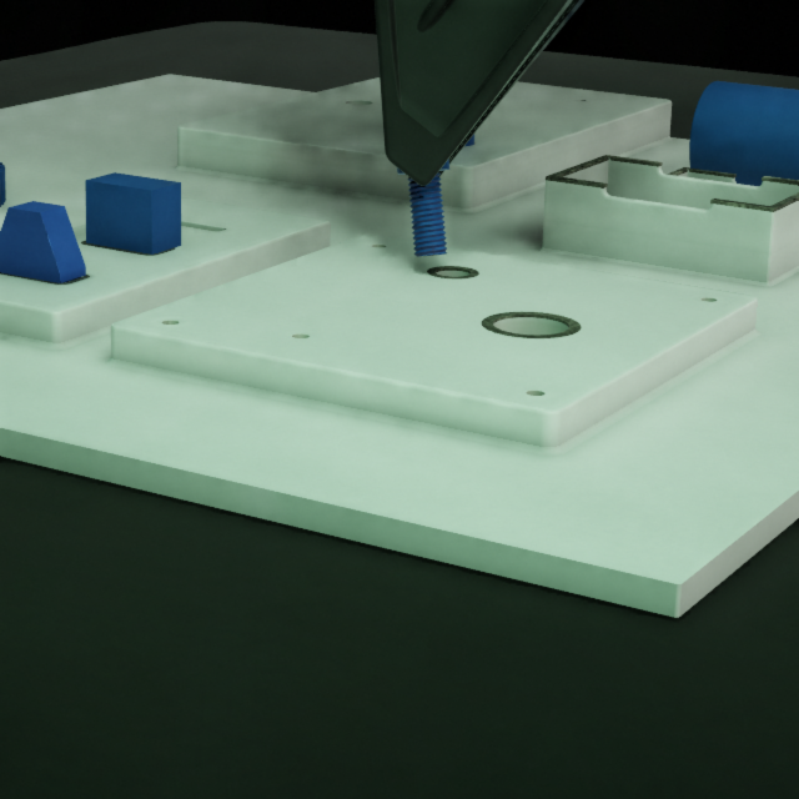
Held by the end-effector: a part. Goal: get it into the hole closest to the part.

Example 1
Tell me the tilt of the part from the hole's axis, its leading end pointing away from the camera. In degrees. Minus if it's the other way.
-14
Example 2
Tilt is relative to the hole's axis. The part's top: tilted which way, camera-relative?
Away from the camera.
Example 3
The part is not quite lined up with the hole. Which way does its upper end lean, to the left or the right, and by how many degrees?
To the left, 8°
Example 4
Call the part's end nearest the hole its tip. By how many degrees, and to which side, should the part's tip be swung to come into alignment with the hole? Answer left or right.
8 degrees, left
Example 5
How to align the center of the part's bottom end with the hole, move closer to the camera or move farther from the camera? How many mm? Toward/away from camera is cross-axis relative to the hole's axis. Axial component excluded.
2 mm farther
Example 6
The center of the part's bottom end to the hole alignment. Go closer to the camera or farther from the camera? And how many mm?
2 mm farther
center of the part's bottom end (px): (431, 255)
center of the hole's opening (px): (453, 272)
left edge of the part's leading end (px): (414, 257)
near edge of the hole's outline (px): (453, 276)
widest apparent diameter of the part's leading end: 34 px
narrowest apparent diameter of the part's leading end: 0 px
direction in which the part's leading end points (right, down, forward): [0.10, 0.99, 0.06]
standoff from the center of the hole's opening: 4 mm
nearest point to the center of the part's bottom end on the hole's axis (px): (453, 254)
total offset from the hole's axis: 6 mm
